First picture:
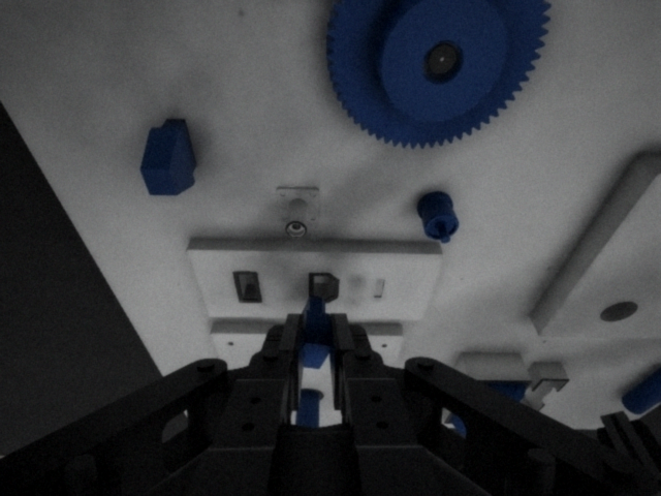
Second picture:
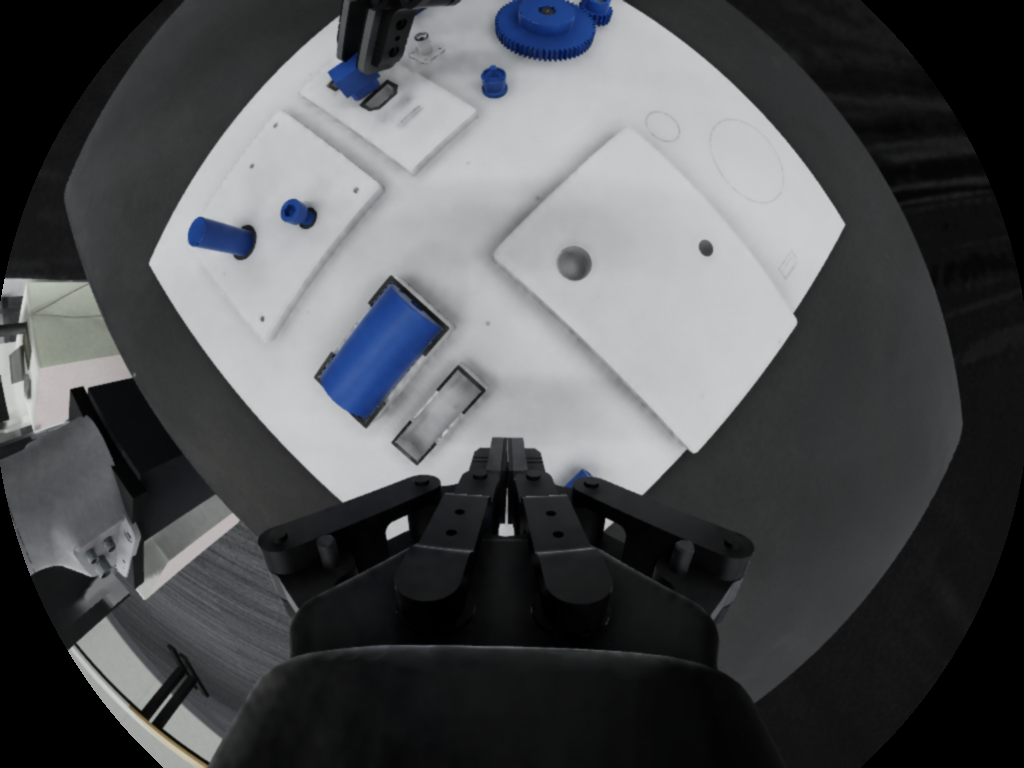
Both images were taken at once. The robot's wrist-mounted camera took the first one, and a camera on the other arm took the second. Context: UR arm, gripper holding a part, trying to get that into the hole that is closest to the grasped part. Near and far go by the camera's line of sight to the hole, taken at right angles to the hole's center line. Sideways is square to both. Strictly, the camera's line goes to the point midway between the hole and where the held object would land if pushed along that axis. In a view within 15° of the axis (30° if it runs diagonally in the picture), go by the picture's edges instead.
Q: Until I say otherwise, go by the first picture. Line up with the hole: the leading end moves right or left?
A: Right

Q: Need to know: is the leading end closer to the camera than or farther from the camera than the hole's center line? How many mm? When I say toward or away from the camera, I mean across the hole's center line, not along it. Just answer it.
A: 3.8 mm farther

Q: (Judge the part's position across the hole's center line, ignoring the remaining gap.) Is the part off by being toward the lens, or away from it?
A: Away from the lens, 3.8 mm.

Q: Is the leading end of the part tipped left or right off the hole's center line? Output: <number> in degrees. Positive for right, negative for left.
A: -1.3

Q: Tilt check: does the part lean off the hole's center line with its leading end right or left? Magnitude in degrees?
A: 1.3 deg left

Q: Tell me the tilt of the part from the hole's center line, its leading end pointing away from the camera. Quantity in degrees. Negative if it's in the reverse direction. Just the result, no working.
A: -2.0

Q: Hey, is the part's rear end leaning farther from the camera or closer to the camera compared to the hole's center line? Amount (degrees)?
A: 2.0 deg farther
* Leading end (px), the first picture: [313, 306]
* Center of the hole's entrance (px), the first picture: [323, 288]
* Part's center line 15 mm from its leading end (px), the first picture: [313, 333]
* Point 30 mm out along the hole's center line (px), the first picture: [322, 341]
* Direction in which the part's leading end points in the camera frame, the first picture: [-0.02, -0.72, 0.70]
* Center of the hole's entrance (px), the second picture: [380, 96]
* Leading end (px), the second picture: [366, 90]
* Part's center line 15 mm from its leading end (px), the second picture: [356, 77]
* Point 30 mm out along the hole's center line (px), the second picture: [362, 67]
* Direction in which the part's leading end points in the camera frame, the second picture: [0.01, -0.20, 0.98]
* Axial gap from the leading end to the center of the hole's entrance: 8.0 mm
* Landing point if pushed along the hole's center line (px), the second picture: [370, 97]
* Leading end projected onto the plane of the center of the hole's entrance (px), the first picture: [313, 293]
